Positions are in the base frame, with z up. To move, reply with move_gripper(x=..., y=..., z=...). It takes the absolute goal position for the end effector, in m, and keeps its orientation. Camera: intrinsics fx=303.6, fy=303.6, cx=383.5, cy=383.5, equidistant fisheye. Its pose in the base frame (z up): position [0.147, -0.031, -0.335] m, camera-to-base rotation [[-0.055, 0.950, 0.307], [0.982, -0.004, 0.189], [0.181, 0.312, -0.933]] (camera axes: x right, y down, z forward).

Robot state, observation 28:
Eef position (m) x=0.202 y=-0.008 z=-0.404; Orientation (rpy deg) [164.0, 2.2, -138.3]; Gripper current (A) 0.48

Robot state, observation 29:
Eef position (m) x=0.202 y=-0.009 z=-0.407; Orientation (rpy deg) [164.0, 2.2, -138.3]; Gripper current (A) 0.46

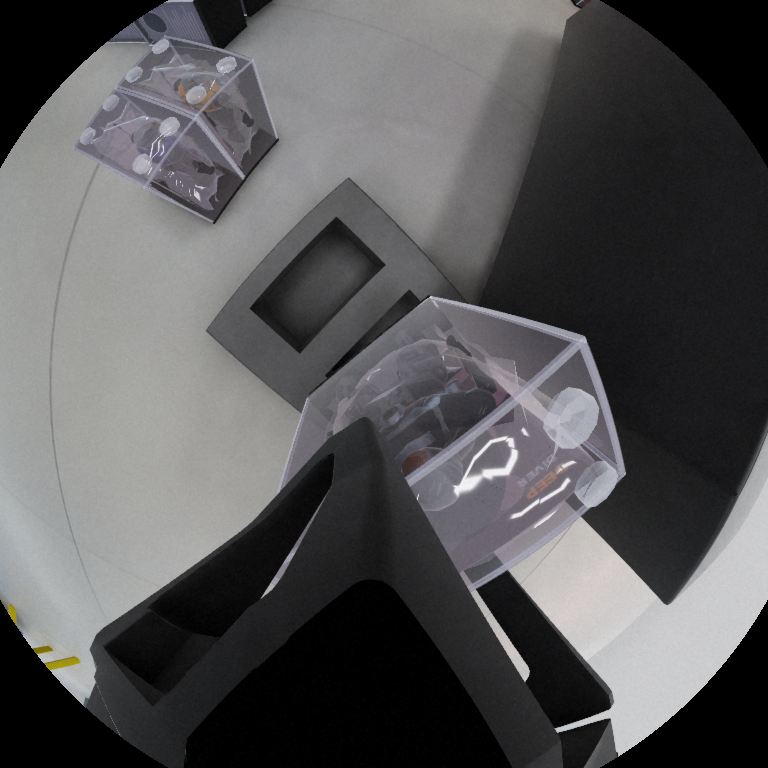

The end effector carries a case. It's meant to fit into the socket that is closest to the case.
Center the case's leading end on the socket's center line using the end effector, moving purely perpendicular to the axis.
move_gripper(x=0.203, y=0.001, z=-0.407)
